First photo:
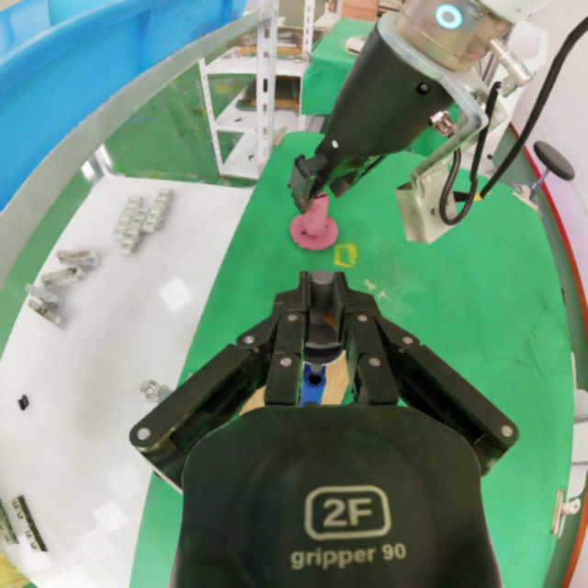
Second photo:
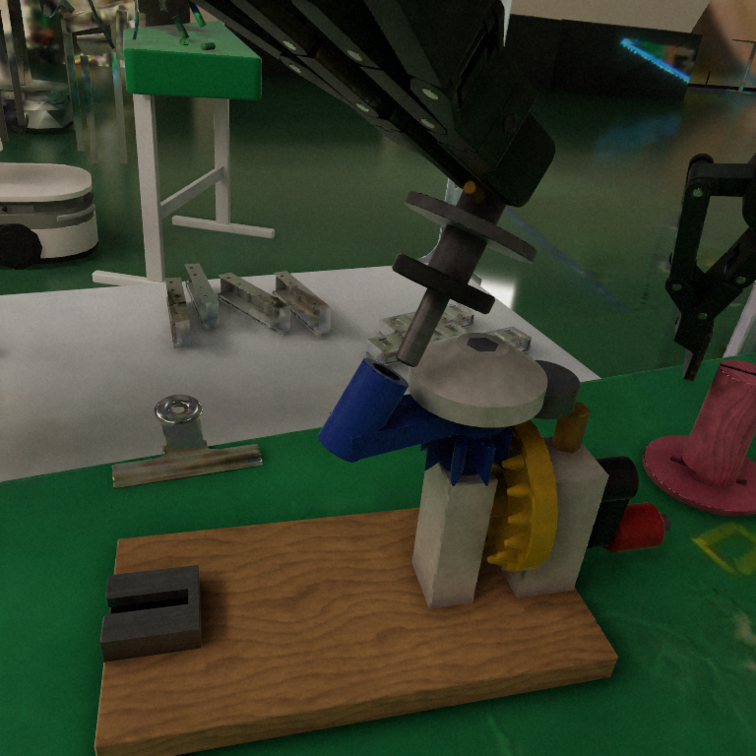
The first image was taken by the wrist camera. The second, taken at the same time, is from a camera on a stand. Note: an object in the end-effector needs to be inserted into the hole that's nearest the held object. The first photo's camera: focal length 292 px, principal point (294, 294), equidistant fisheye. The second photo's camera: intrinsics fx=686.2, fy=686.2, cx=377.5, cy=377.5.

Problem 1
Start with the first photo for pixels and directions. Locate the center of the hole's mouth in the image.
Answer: (314, 379)
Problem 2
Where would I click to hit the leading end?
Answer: (316, 369)
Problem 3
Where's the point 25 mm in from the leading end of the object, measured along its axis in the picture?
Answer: (318, 345)
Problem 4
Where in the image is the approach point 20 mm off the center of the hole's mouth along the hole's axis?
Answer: (319, 360)
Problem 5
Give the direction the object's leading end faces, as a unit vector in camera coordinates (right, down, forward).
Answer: [0.01, 0.81, 0.59]
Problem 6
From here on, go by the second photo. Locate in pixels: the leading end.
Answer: (405, 362)
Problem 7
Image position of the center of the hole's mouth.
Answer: (386, 372)
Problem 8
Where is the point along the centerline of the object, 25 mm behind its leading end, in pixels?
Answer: (439, 292)
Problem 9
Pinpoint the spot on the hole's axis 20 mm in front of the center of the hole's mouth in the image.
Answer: (417, 318)
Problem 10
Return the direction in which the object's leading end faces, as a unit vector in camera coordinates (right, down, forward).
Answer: [-0.42, 0.89, 0.18]
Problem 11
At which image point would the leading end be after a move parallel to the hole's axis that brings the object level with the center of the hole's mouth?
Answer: (397, 376)
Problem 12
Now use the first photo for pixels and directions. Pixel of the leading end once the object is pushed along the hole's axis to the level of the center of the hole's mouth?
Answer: (315, 373)
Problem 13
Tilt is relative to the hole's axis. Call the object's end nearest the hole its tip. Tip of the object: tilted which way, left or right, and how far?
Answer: 5° to the right
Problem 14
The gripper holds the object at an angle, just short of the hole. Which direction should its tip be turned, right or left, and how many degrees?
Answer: Left, 5 degrees
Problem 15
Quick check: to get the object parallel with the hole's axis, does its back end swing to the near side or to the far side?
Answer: far side
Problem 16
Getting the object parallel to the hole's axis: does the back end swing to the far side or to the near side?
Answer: far side
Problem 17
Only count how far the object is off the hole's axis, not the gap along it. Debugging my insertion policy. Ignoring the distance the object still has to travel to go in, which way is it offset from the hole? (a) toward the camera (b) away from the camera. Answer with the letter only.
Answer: b
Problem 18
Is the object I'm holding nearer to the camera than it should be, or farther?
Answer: It's farther than it should be.
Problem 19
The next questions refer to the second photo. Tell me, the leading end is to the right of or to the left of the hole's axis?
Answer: right
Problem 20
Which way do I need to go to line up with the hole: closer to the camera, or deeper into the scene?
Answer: Closer to the camera.
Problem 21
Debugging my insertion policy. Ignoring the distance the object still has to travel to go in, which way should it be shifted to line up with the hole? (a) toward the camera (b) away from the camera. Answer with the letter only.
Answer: a
